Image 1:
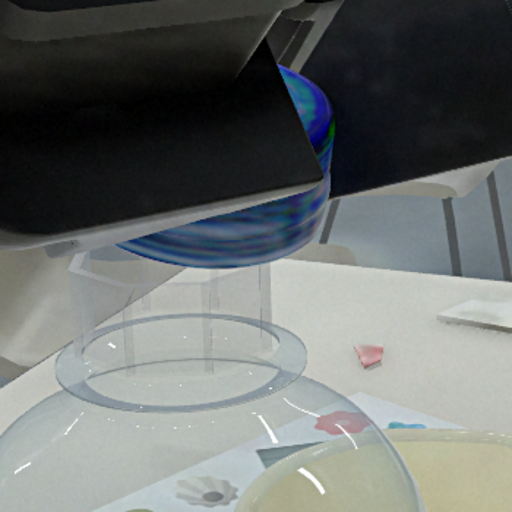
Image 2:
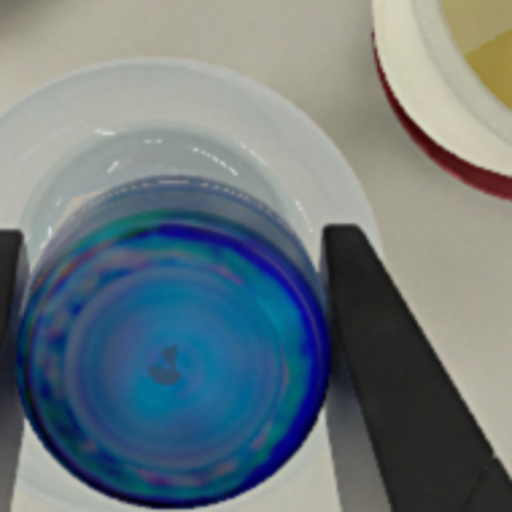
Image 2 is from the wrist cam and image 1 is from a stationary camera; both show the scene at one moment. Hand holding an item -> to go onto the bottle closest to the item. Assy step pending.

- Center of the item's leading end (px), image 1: (199, 203)
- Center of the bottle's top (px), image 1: (171, 255)
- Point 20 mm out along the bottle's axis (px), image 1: (163, 104)
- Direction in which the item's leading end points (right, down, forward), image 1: [-0.13, 0.85, 0.52]
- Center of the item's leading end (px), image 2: (175, 315)
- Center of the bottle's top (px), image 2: (144, 294)
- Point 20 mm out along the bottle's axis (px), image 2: (140, 303)
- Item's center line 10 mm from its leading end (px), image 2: (174, 349)
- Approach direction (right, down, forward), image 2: [-0.05, 0.09, 0.99]
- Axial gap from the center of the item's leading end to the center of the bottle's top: 7 mm
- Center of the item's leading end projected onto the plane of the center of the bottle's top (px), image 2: (175, 311)
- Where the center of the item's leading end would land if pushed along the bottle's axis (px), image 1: (202, 254)
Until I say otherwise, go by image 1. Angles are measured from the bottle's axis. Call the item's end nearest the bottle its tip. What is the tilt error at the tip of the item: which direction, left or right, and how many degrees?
Left, 7°
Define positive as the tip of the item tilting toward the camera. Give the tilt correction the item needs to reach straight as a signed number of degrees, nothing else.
15
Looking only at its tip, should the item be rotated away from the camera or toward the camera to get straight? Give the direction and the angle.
Toward the camera, 15°
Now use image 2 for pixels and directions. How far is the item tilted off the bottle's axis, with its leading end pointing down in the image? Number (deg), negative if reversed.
-16
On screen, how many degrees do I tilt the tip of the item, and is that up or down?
16°, down
